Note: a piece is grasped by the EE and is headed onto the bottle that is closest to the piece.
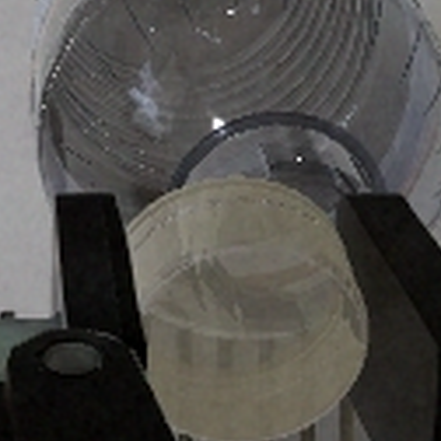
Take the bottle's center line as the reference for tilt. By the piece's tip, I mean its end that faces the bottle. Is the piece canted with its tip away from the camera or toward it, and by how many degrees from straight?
Tip toward the camera, 9°
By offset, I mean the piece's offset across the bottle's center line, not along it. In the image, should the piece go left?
No
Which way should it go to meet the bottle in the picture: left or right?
Right
